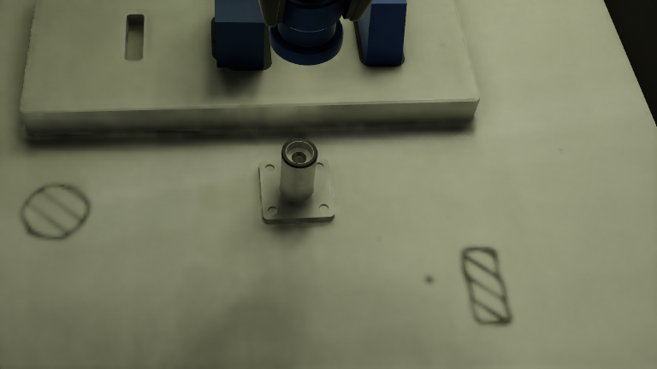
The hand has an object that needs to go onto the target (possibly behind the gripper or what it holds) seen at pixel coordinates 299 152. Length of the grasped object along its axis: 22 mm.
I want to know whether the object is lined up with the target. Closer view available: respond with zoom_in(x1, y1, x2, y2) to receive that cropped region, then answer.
zoom_in(140, 0, 380, 240)
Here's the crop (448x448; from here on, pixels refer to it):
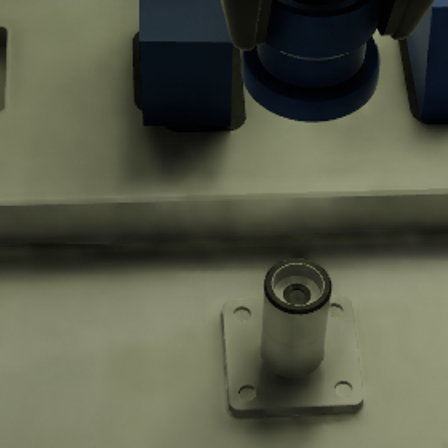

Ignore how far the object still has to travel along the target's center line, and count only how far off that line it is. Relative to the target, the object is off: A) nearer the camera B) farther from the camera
B

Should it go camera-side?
Yes.

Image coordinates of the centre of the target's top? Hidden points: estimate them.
[297, 284]

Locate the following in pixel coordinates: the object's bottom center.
[309, 75]

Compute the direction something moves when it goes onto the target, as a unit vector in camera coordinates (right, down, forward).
[-0.08, 0.55, 0.83]

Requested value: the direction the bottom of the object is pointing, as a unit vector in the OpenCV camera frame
[-0.07, 0.56, 0.83]

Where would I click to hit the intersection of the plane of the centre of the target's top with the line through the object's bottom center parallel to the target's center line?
[295, 252]

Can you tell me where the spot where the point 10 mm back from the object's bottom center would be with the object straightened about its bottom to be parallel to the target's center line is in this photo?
[315, 5]
